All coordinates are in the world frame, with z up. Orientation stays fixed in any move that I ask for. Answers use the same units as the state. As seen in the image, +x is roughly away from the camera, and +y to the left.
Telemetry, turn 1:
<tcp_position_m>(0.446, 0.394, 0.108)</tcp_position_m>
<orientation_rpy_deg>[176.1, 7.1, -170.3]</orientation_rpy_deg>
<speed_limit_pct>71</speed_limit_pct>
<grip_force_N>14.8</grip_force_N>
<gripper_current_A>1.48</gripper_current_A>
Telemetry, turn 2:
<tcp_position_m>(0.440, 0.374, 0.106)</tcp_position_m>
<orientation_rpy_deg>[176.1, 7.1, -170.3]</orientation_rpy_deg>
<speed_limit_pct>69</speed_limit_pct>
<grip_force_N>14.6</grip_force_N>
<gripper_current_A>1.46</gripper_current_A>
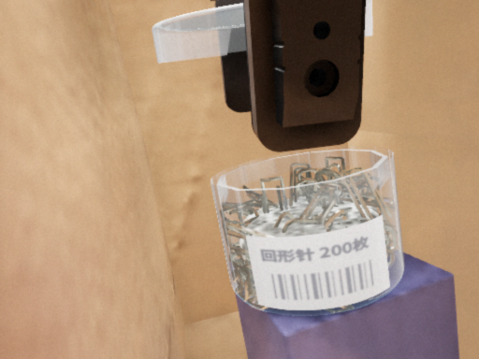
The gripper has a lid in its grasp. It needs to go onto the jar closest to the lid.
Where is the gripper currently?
(0.440, 0.374, 0.106)

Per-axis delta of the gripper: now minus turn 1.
(-0.006, -0.020, -0.002)

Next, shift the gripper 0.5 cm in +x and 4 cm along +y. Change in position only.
(0.005, 0.040, 0.000)
